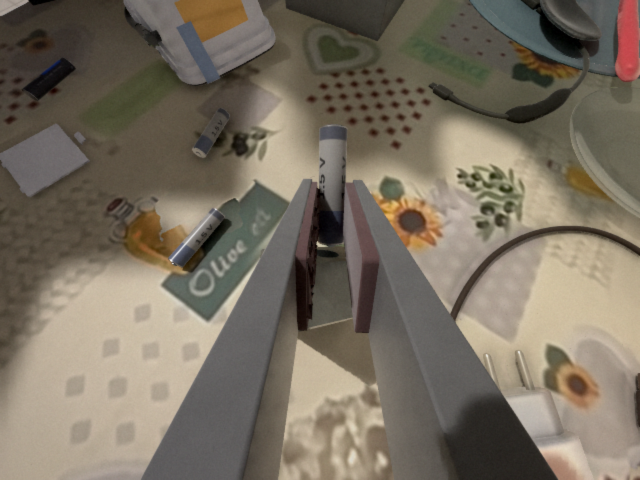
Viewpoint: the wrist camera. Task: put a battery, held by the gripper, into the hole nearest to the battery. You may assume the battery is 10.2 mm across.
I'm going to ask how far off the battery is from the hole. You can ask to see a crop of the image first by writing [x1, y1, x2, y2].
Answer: [270, 160, 400, 290]
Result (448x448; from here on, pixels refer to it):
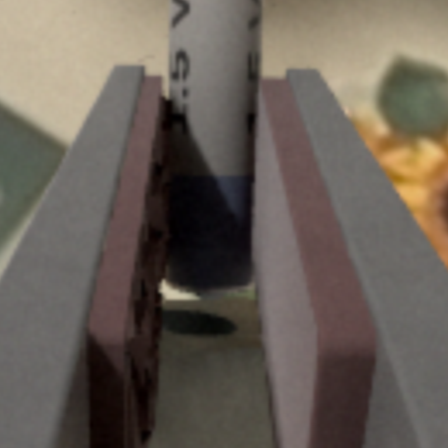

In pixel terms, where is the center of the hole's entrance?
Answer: [189, 322]

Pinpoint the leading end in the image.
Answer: [209, 296]

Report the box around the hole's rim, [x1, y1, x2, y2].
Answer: [141, 309, 237, 336]

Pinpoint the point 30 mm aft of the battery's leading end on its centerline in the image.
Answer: [215, 26]

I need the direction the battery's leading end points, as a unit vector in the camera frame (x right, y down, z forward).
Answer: [-0.01, 0.98, 0.19]

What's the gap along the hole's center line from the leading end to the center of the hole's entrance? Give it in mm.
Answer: 3 mm

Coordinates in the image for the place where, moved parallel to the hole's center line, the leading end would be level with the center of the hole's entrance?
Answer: [206, 324]

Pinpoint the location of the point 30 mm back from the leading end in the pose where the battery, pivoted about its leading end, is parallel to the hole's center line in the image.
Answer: [241, 27]

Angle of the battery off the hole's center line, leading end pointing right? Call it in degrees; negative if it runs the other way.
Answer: 5

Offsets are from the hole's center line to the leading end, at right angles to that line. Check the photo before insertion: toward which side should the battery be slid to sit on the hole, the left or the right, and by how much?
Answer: The left, 2 mm

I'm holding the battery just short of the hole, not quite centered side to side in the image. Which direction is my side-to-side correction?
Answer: Leftward.
